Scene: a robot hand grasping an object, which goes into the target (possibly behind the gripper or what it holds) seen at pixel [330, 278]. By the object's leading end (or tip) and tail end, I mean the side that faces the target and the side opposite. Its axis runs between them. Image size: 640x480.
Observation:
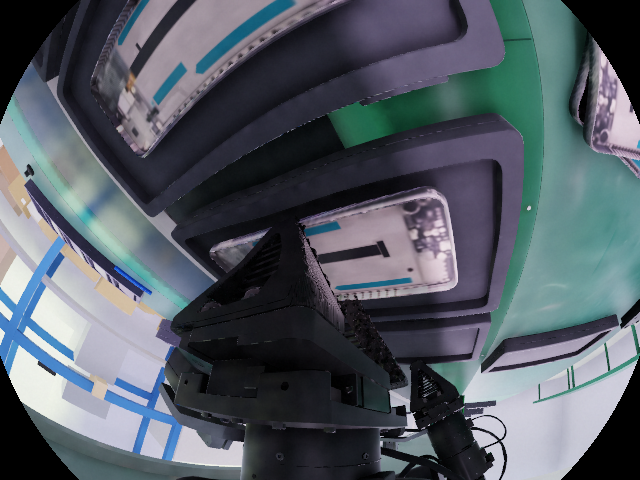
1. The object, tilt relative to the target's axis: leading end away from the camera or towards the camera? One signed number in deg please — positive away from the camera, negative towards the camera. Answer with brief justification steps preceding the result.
If it were straight, the object would be seen about 56° from end-on
It's seen about 55° from end-on
Its tail end leans 56 - 55 = 1° towards the camera, so its leading end points away from the camera
Final answer: 1
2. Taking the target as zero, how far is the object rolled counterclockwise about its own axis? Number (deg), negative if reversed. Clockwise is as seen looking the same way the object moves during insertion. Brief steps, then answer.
Across its leading end, its midline runs from (239, 273) to (452, 239)
Matched to the target, that would run from (237, 271) to (453, 243)
So it's rolled about 2° counterclockwise
Final answer: 2
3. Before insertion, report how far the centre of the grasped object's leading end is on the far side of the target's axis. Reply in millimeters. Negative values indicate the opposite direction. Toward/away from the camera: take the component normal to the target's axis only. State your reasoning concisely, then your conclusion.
Leading end at (320, 262), target at (330, 278)
Gap along the axis ≈ 1.8 mm
Pushed straight in, it lands at (321, 260)
Its miss has a component of 15.4 px towards the camera
Scale that way ≈ 0.78 px/mm
Offset = 15.4 / 0.78 = 19.7 mm
Final answer: -19.7
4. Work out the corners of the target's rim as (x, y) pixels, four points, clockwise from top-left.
(181, 240), (502, 154), (487, 307), (269, 316)
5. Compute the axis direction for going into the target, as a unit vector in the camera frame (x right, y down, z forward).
[0.23, -0.74, 0.63]
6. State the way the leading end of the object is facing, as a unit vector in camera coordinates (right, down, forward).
[0.23, -0.73, 0.65]
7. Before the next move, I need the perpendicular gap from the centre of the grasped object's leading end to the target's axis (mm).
21.8 mm
